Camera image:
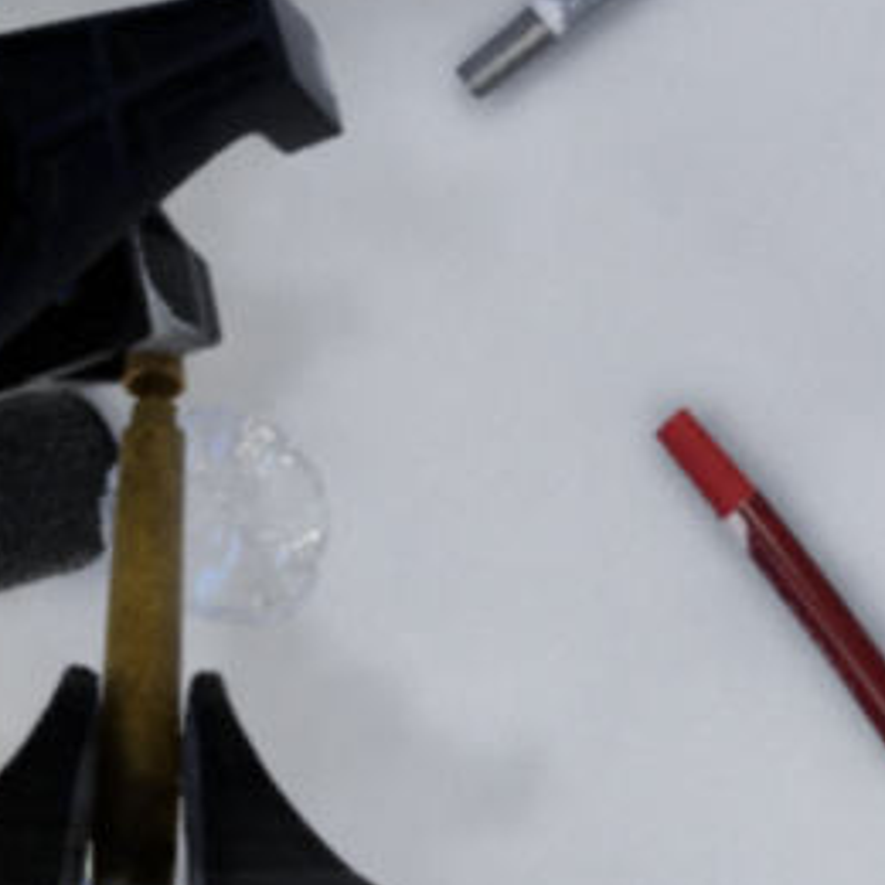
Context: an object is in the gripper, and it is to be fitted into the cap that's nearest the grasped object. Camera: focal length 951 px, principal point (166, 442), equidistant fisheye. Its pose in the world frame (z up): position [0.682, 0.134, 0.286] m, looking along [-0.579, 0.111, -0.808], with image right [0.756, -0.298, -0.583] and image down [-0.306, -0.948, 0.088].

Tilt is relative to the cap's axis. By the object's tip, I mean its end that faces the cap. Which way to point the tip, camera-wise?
Toward the camera.
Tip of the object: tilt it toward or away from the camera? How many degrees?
Toward, 10°
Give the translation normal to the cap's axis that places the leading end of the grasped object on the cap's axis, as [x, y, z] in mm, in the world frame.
[-0.6, 0.0, 0.0]
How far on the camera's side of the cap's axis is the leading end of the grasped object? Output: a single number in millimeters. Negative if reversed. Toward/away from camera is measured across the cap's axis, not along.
0.4
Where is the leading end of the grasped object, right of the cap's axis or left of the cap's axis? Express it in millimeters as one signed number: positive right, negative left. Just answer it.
0.5
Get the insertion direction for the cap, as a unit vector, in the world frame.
[0.00, 0.87, -0.50]
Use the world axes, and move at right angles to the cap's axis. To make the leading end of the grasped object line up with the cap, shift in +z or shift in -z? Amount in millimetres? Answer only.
0.0 mm
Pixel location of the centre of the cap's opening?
(154, 385)
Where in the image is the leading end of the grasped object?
(155, 394)
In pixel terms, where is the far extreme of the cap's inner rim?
(153, 400)
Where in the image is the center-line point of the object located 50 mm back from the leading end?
(146, 588)
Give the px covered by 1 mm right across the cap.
4.5
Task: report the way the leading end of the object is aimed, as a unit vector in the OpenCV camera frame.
[0.03, -0.77, 0.64]
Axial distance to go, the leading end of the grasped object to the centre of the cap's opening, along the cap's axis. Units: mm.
2.5 mm
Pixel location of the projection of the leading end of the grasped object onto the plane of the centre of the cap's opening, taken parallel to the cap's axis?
(156, 385)
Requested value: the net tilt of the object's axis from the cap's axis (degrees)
10 degrees
